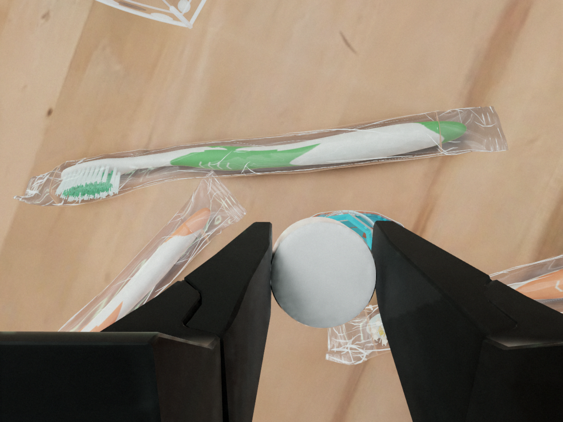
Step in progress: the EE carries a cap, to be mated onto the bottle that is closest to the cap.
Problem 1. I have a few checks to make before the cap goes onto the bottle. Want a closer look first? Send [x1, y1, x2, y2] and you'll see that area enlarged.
[260, 170, 440, 350]
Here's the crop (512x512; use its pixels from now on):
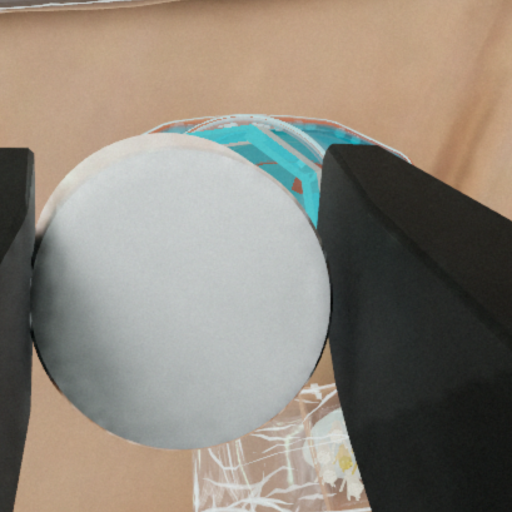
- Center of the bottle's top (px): x=226, y=223
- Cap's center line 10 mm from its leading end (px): x=172, y=284
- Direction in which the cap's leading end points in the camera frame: [0.02, -0.01, 1.00]
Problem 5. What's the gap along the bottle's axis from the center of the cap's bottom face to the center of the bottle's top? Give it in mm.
Unclear when looking along the axis: about 0 to 12 mm. A side view would settle it.
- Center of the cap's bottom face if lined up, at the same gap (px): x=219, y=227
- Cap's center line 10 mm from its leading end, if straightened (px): x=145, y=279
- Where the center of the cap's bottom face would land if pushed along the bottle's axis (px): x=174, y=263
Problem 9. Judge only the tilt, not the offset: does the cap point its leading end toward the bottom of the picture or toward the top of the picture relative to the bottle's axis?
Up
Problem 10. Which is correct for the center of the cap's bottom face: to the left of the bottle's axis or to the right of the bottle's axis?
Left
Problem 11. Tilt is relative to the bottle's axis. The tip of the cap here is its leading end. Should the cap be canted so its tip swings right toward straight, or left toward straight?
Right
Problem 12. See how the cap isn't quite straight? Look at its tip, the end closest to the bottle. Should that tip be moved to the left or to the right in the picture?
Right
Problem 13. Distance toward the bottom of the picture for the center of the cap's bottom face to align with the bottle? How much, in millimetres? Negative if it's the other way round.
-3.6
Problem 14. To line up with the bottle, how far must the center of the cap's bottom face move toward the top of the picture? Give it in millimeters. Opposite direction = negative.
3.6
